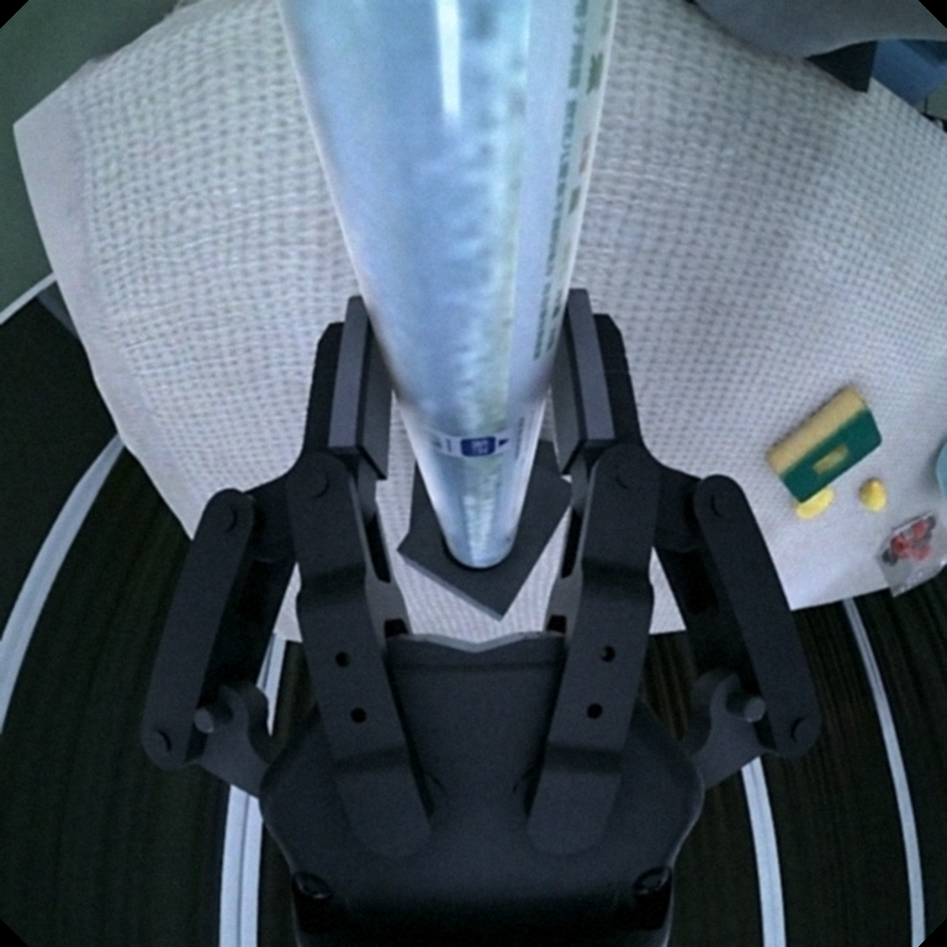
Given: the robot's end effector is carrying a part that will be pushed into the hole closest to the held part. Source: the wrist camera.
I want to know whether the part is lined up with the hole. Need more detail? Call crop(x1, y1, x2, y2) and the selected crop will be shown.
crop(380, 400, 610, 630)
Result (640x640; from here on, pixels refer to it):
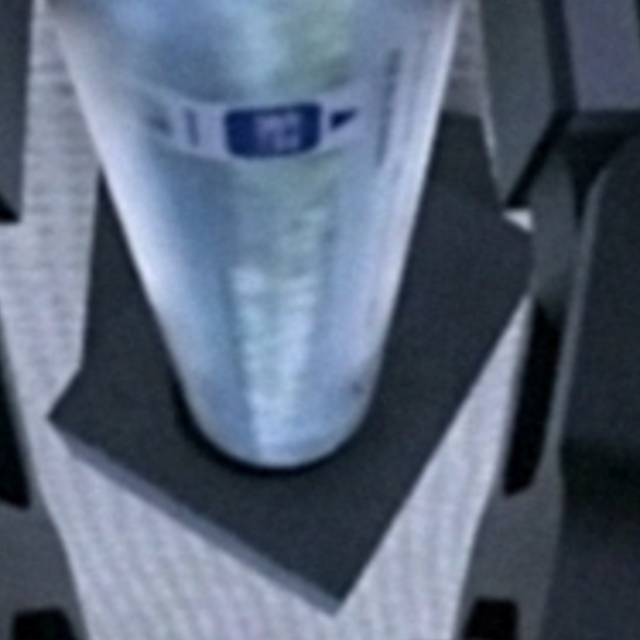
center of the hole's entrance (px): (267, 379)
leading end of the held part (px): (278, 374)
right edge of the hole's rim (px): (368, 380)
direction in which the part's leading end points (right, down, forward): [0.03, 0.38, 0.92]
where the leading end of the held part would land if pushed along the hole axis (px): (278, 378)
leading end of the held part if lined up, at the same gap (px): (267, 374)
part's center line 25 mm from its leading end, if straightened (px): (279, 337)
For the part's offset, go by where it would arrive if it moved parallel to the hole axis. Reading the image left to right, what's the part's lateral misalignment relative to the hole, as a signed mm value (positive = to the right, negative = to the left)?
+2.2 mm
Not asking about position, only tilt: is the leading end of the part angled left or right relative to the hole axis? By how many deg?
1° right
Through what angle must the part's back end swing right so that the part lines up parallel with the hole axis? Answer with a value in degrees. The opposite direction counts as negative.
1
